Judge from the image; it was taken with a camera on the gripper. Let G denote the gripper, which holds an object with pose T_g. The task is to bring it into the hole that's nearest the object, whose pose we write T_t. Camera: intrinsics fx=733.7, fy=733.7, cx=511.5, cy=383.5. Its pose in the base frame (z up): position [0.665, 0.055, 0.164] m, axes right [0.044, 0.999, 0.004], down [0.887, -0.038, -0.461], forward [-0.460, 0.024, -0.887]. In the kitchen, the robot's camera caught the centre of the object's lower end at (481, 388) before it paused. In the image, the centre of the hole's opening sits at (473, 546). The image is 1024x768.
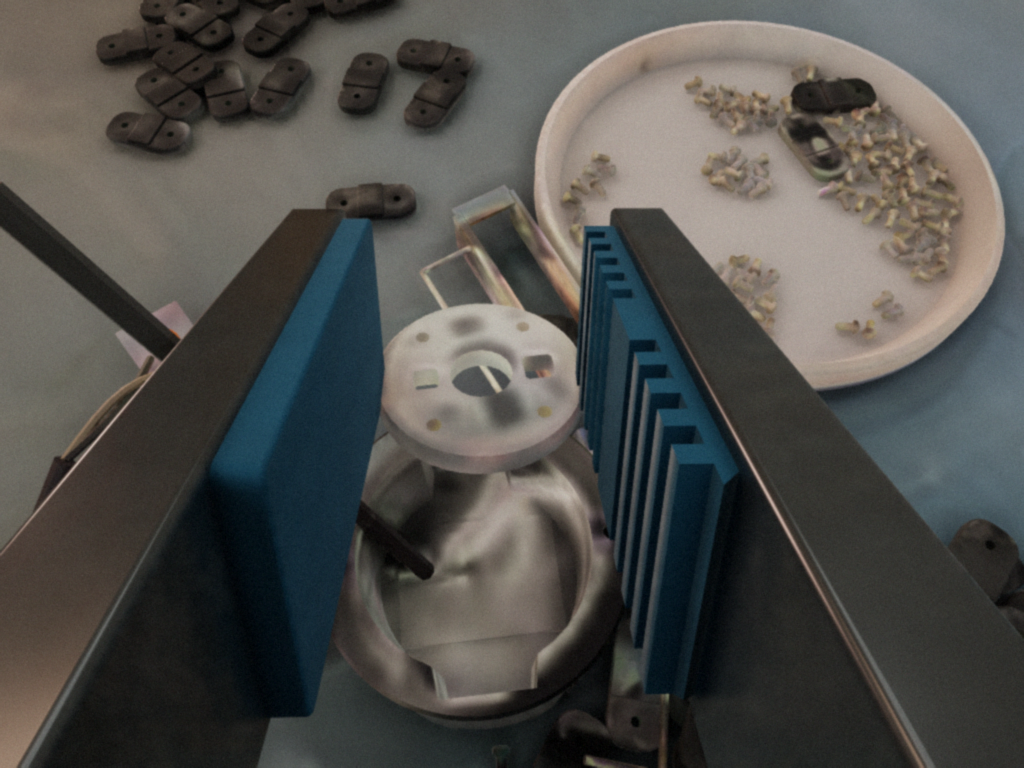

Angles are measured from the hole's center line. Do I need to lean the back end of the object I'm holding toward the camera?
Yes.
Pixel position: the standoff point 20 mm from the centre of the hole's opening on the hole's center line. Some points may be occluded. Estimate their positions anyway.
(467, 507)
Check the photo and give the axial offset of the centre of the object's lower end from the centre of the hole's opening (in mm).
34.8 mm
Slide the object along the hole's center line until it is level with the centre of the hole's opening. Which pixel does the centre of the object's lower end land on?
(488, 483)
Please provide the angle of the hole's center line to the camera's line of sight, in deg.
15 deg
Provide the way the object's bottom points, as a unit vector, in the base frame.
[0.24, -0.03, -0.97]
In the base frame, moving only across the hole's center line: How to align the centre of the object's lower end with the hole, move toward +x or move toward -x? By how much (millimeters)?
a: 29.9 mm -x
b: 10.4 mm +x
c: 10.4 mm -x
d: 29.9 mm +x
b
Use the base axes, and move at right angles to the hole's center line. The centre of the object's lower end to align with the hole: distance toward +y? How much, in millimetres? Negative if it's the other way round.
-2.6
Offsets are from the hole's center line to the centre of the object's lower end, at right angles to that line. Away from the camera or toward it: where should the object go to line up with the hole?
Toward it
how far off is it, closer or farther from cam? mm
farther, 10.2 mm
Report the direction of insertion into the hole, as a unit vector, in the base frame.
[0.00, 0.00, -1.00]
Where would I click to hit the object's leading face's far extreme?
(471, 317)
